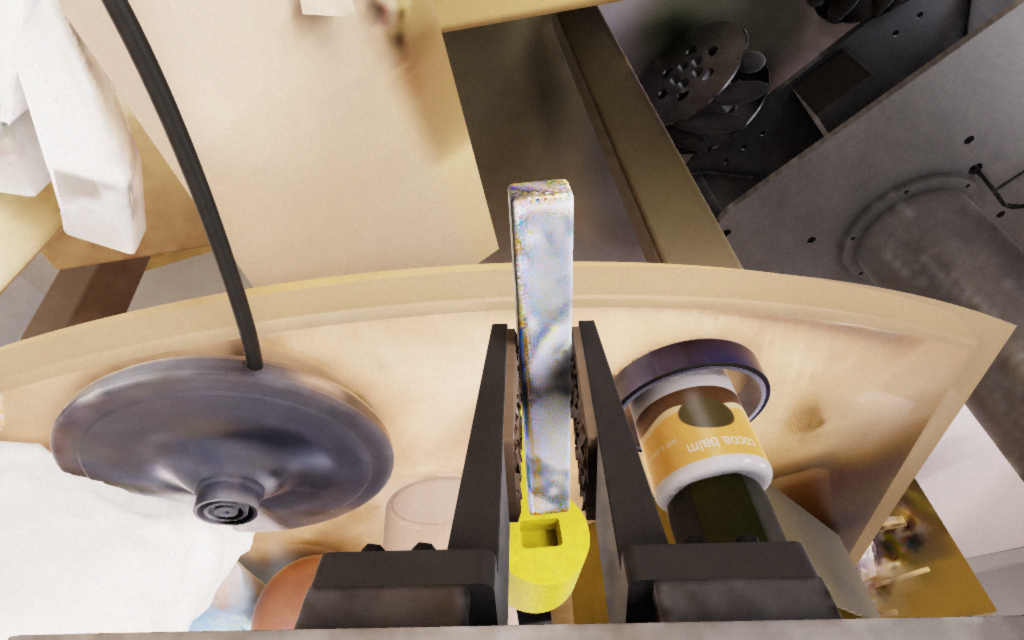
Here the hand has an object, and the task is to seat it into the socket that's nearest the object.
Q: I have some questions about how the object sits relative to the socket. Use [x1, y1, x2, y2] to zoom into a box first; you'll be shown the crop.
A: [440, 400, 660, 620]
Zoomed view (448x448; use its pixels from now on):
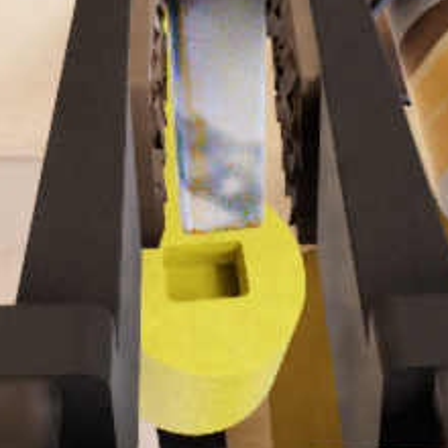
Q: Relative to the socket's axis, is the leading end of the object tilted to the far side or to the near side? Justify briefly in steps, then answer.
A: Leading end at (219, 211)
30 mm back along its center line: (217, 98)
If it were straight, that would be at (241, 122)
The difference has a component of 18.7 px to the far side
At about 5.83 px/mm, that's 18.7 / 5.83 = 3.2 mm
Its back end leans asin(3.2 / 30) = 6° that way, so its leading end points to the near side
So: Near side
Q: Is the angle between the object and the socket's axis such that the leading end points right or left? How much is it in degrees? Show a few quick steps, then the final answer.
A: Leading end at (219, 211)
30 mm back along its center line: (217, 98)
If it were straight, that would be at (241, 122)
The difference has a component of 28.9 px left
At about 6.69 px/mm, that's 28.9 / 6.69 = 4.3 mm
Its back end leans asin(4.3 / 30) = 8° that way, so its leading end points right
So: 8 degrees right
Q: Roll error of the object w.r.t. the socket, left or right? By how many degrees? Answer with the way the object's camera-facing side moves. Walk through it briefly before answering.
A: Across its leading end, its midline runs from (179, 216) to (259, 206)
Matched to the socket, that would run from (179, 216) to (259, 206)
So it's rolled about 0°
So: 0 degrees
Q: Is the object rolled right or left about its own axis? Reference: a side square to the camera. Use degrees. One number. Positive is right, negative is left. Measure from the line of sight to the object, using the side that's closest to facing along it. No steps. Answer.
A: 7
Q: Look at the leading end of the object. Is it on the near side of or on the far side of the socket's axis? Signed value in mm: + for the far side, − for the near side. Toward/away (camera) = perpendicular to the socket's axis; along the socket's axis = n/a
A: -1.6
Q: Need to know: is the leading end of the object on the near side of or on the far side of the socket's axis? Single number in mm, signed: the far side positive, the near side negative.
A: -1.6
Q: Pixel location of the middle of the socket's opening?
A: (205, 270)
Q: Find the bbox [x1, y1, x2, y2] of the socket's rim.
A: [161, 240, 251, 302]
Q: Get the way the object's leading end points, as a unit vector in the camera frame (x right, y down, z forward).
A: [0.05, 0.77, 0.63]
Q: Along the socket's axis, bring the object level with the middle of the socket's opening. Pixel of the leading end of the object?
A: (204, 278)
